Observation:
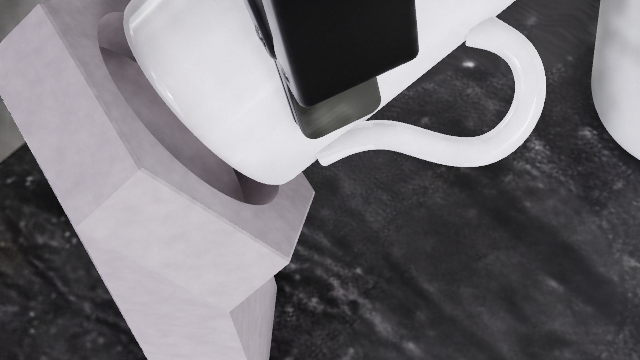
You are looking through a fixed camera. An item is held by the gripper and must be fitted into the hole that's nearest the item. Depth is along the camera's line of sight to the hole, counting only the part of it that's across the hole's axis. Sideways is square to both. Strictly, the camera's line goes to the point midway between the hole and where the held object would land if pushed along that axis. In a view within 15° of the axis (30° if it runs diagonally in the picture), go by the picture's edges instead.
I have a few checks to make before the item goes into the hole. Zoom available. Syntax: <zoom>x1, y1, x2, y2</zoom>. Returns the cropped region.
<zoom>70, 0, 410, 340</zoom>
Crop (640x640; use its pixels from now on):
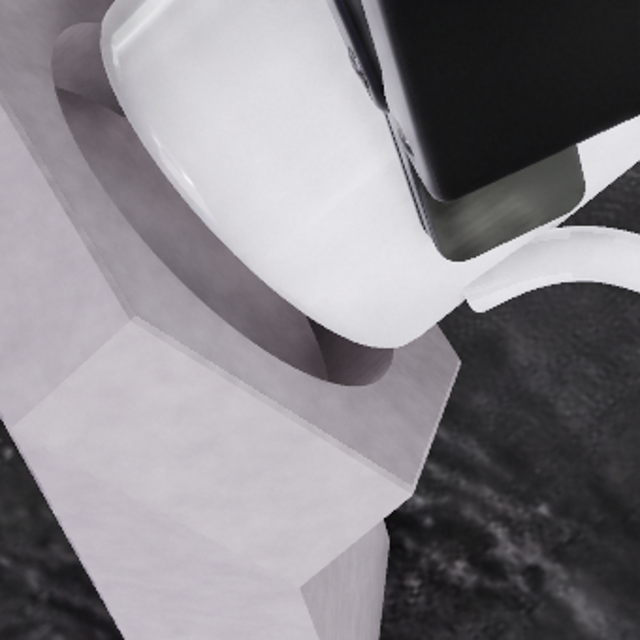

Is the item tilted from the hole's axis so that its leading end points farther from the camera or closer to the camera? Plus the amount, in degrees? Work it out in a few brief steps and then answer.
Leading end at [256, 181]
20 mm back along its center line: [353, 94]
If it were straight, that would be at [352, 94]
The difference has a component of 1.8 px farther from the camera
At about 1.93 px/mm, that's 1.8 / 1.93 = 0.9 mm
Its rear end leans asin(0.9 / 20) = 3° that way, so its leading end points closer to the camera
Answer: 3° closer

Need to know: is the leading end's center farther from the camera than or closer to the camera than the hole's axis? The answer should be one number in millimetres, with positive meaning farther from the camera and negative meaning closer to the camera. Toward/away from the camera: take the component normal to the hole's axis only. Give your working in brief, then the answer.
Leading end at [256, 181], hole at [231, 201]
Gap along the axis ≈ 4.5 mm
Pushed straight in, it lands at [236, 200]
Its miss has a component of 4.1 px farther from the camera
Scale that way ≈ 2.37 px/mm
Offset = 4.1 / 2.37 = 1.7 mm
Answer: 1.7

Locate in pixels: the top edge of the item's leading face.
[107, 16]

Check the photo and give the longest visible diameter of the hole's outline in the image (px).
469

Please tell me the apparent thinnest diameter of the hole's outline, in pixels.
167

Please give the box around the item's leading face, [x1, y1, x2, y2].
[94, 13, 405, 353]

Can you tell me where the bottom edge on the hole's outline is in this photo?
[387, 371]

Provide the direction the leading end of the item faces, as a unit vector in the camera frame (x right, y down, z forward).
[-0.74, 0.62, 0.27]

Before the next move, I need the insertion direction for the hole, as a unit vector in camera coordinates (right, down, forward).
[-0.73, 0.61, 0.31]

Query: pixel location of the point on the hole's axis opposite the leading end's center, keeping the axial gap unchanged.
[251, 182]
